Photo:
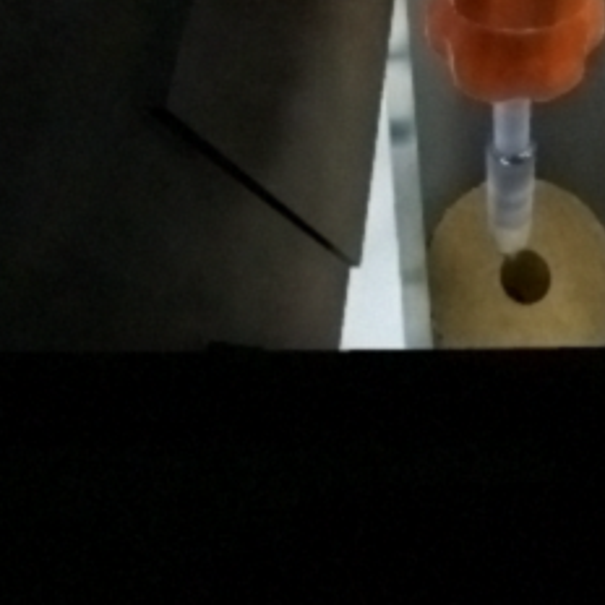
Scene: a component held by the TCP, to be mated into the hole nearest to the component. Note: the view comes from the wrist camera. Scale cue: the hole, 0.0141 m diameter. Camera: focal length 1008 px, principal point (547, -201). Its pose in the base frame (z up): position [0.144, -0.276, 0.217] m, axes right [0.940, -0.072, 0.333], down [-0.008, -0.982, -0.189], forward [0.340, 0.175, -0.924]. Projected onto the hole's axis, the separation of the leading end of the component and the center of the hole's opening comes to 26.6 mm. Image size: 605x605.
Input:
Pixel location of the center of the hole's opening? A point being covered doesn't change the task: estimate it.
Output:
(525, 276)
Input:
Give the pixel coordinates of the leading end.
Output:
(508, 253)
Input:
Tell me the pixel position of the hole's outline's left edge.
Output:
(499, 274)
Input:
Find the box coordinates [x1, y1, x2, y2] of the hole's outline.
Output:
[499, 249, 550, 304]
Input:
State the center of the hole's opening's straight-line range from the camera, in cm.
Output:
29.9 cm
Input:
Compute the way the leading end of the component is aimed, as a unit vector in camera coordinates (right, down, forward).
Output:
[-0.04, 0.70, 0.72]
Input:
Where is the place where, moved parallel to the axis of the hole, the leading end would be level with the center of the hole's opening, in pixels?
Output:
(486, 290)
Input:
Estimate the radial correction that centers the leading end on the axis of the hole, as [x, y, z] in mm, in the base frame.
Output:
[11.2, 1.5, -0.9]
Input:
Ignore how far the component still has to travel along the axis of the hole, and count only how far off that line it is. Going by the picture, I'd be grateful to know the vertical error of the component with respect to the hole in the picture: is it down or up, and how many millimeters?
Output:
Down, 4 mm
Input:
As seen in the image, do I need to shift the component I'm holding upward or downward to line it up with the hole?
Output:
upward
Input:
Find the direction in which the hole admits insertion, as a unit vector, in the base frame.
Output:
[0.00, -0.53, -0.85]
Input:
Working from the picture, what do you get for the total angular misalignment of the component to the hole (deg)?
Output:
12.1°
